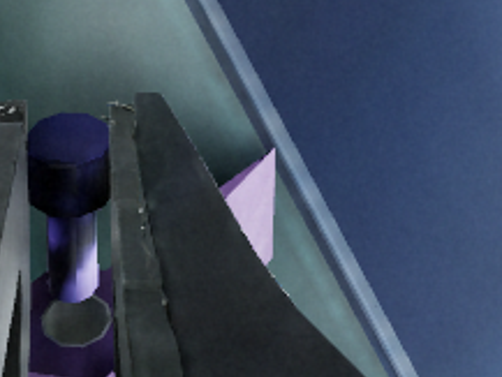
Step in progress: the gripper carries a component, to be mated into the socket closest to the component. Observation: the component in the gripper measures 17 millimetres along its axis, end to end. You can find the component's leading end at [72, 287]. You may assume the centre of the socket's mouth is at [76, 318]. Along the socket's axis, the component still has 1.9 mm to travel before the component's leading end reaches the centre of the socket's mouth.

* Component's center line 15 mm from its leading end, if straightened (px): [70, 153]
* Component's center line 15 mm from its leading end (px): [69, 154]
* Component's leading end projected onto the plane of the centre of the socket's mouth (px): [73, 304]
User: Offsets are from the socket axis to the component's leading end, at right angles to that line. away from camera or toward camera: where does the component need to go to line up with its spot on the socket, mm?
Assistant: toward camera, 1.9 mm
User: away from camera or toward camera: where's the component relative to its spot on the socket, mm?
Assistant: away from camera, 1.9 mm
